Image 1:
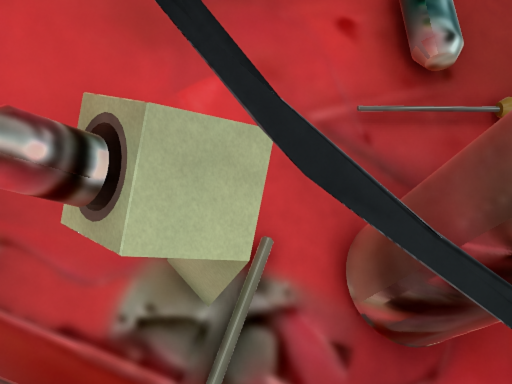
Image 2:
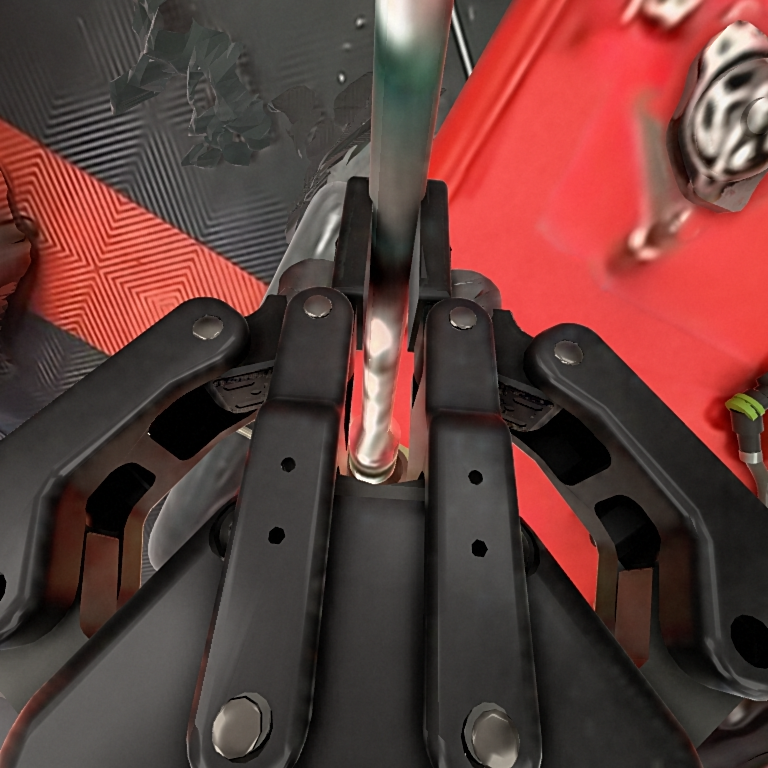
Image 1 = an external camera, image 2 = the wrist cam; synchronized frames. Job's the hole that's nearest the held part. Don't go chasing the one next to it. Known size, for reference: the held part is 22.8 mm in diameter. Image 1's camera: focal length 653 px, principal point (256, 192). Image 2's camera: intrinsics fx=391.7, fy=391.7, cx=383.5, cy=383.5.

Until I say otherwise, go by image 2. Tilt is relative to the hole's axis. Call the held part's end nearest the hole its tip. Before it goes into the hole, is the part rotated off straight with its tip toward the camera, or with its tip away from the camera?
It's rotated with its tip away from the camera.

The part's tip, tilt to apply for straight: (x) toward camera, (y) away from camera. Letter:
x

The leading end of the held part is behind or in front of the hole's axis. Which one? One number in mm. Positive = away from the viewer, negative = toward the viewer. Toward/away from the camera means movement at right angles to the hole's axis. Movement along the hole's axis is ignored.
0.7

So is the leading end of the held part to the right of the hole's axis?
No

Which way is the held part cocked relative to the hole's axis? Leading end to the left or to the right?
Left

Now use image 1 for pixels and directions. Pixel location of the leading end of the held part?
(86, 170)

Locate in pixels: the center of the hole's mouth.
(98, 166)

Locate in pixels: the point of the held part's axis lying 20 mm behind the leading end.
(26, 153)

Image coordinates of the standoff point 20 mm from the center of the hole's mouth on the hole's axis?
(36, 158)

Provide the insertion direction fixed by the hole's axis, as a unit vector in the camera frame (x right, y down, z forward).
[0.75, 0.10, 0.65]

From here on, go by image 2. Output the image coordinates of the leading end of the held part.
(372, 462)

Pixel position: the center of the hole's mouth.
(375, 468)

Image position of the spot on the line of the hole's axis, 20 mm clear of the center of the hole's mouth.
(374, 443)

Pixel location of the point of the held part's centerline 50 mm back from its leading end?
(377, 405)

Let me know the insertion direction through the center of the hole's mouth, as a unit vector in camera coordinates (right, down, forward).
[0.00, 0.72, 0.69]

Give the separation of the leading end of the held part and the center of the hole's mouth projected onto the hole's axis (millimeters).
4.2 mm

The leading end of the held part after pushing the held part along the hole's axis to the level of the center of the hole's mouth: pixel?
(372, 467)

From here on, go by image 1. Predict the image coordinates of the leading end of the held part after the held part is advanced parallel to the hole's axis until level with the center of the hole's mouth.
(98, 172)
